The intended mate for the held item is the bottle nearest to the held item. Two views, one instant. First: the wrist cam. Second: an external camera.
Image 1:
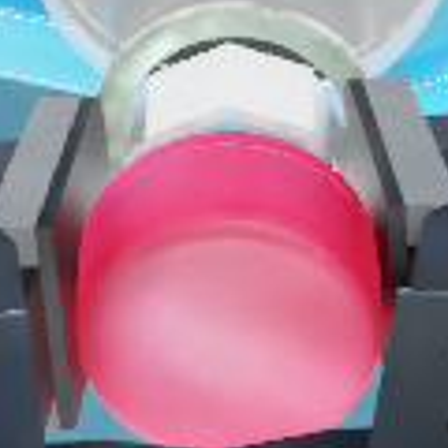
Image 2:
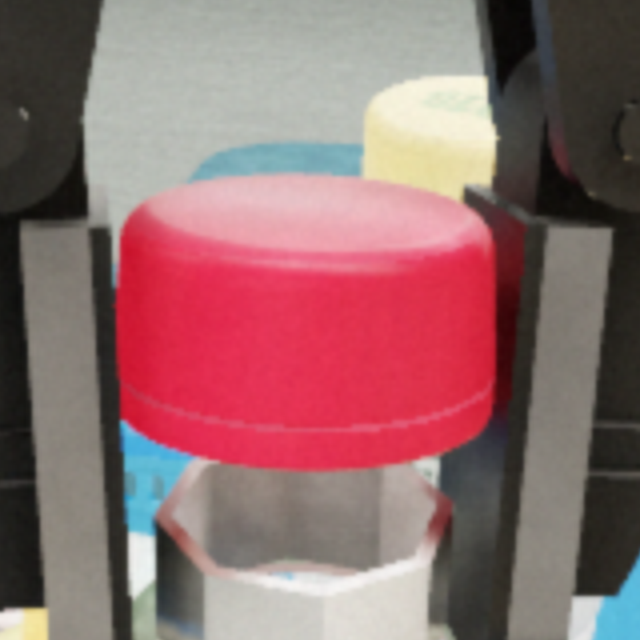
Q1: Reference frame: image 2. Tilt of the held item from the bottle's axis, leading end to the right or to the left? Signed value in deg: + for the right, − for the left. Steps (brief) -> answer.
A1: Leading end at x=301, y=401
10 mm back along its center line: x=304, y=282
If it were straight, that would be at x=303, y=289
The difference has a component of 1.0 px to the right
At about 12.67 px/mm, that's 1.0 / 12.67 = 0.1 mm
Its back end leans asin(0.1 / 10) = 1° that way, so its leading end points to the left
Final answer: -1
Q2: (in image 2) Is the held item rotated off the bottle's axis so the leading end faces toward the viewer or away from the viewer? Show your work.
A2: If it were straight, the held item would be seen about 62° from end-on
It's seen about 70° from end-on
Its back end leans 70 - 62 = 8° away from the viewer, so its leading end points toward the viewer
Final answer: Toward
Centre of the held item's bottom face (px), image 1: x=228, y=260
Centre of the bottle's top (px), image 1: x=234, y=201
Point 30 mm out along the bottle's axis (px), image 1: x=230, y=398
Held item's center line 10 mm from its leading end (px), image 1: x=228, y=314
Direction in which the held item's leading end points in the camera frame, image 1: [0.03, -0.46, 0.89]
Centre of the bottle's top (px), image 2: x=305, y=509
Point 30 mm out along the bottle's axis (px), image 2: x=313, y=172
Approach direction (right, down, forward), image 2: [0.00, 0.89, 0.45]
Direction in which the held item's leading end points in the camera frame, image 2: [-0.02, 0.95, 0.32]
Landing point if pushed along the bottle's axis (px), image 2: x=299, y=508
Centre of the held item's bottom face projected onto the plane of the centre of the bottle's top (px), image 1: x=229, y=199
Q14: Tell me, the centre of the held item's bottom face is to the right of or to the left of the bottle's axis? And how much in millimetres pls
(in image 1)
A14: 0.5 mm left
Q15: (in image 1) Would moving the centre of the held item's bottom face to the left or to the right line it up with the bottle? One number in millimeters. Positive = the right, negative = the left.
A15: 0.5
